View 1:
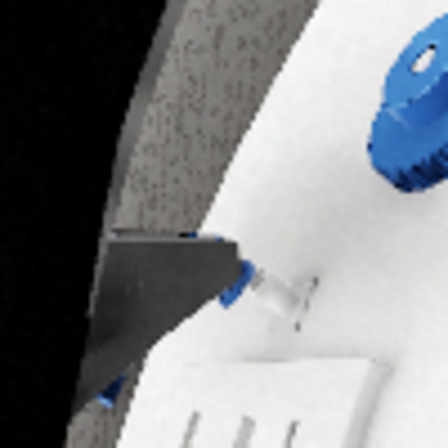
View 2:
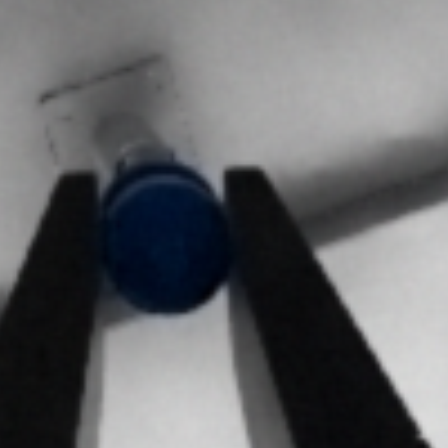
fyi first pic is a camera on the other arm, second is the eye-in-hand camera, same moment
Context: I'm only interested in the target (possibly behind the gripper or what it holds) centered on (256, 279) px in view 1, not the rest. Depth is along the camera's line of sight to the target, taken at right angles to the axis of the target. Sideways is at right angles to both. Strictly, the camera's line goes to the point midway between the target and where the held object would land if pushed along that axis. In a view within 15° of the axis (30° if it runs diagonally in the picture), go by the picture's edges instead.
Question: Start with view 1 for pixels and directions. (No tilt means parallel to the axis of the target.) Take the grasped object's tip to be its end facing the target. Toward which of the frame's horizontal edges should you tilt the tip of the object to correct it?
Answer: Toward the top edge
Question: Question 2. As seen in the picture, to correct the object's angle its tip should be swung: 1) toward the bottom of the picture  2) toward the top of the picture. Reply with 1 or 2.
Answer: 2
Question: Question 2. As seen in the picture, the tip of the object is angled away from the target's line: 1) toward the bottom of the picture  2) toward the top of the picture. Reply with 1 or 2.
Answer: 1
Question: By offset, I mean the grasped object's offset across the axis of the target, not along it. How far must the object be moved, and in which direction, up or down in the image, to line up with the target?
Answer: 4.5 mm up
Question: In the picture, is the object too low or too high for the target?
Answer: It's too low in the picture.
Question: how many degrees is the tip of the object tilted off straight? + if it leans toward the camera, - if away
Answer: +9°
